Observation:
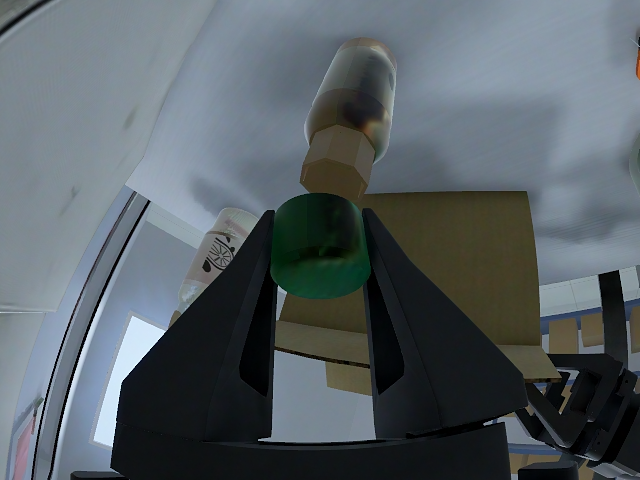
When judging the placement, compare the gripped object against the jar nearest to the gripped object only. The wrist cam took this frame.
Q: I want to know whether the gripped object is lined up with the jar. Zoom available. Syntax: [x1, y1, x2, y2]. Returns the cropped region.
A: [220, 110, 410, 300]
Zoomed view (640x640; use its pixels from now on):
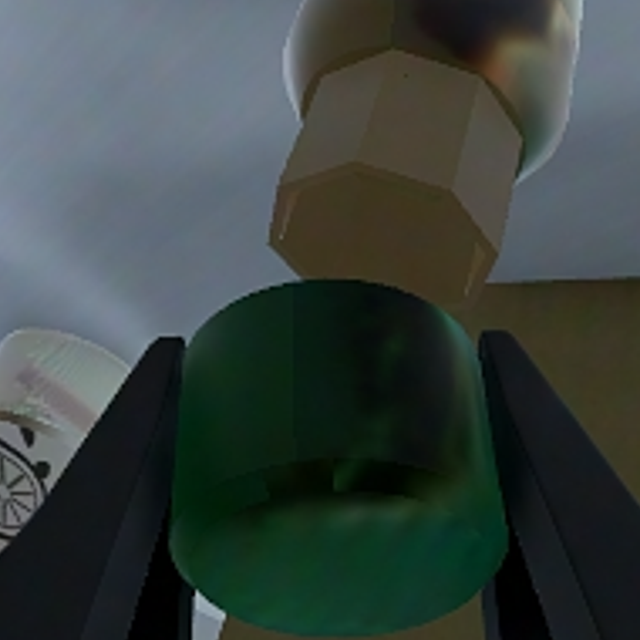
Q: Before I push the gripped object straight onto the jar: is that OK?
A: Not yet. Tilt the gripped object's tail end 14 degrees to the left and 11 degrees away from the viewer, pivoting on its leading end. Move the gripped object 4 mm toward the viewer. Then guide it straight on.
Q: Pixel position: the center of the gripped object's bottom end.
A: (331, 384)
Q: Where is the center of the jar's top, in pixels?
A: (379, 249)
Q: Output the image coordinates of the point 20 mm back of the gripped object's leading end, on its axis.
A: (335, 546)
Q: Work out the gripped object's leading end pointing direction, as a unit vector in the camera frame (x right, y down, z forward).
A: [-0.02, -0.80, 0.60]
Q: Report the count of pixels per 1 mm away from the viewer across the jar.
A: 5.6
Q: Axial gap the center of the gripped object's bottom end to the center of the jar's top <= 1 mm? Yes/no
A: no
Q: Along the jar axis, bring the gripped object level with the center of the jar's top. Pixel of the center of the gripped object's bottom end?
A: (366, 269)
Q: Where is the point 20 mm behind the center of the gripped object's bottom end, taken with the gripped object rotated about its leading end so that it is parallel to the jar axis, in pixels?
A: (280, 554)
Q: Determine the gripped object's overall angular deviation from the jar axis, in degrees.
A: 18 degrees
